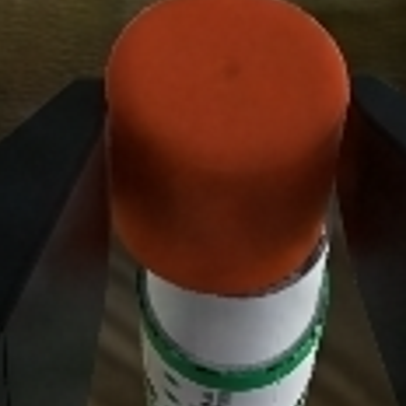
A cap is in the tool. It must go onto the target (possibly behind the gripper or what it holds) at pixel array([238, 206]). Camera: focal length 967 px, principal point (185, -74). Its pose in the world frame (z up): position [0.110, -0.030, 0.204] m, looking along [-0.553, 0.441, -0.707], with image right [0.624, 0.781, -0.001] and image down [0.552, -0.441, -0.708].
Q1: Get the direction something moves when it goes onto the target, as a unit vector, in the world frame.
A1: [0.00, 0.00, -1.00]

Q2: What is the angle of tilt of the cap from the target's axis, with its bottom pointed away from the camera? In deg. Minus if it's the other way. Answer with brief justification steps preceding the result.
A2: If it were straight, the cap would be seen about 30° from end-on
It's seen about 33° from end-on
Its back end leans 33 - 30 = 3° further from the camera, so its bottom points nearer to the camera
So: -3

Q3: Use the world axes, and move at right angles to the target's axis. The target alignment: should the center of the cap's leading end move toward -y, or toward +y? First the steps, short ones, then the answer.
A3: Move to the right ≈ 2.5 mm, along [0.69, 0.72, 0.00]
Move further from the camera ≈ -0.1 mm, along [-0.72, 0.69, 0.00]
y: 2.5 × 0.72 + -0.1 × 0.69 = 1.7 mm
So: +y

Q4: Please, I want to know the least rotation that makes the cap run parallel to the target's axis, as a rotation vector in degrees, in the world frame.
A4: [3, 2, 0]

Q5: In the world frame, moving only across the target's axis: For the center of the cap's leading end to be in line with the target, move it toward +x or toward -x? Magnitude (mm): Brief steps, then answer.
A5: Move to the right ≈ 2.5 mm, along [0.69, 0.72, 0.00]
Move further from the camera ≈ -0.1 mm, along [-0.72, 0.69, 0.00]
x: 2.5 × 0.69 + -0.1 × -0.72 = 1.8 mm
So: +x, 1.8 mm

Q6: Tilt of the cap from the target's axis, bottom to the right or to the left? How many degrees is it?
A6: Left, 1°

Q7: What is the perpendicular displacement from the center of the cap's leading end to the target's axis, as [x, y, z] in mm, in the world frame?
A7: [1.8, 1.7, 0.0]

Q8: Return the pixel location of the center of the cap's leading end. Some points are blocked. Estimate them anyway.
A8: (218, 193)

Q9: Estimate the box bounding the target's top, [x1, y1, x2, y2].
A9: [143, 125, 332, 299]

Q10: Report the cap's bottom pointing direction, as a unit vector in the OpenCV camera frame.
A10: [-0.02, 0.75, 0.67]

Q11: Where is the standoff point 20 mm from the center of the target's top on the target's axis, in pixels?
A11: (245, 112)

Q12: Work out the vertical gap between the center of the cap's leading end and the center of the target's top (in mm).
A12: 2.6 mm

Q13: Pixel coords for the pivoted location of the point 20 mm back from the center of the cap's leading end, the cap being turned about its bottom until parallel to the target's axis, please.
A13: (222, 96)

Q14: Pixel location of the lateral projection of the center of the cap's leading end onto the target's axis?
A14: (239, 195)

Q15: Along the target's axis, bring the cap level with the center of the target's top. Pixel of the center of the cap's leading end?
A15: (217, 204)

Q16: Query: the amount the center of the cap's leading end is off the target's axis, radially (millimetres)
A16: 2.5 mm
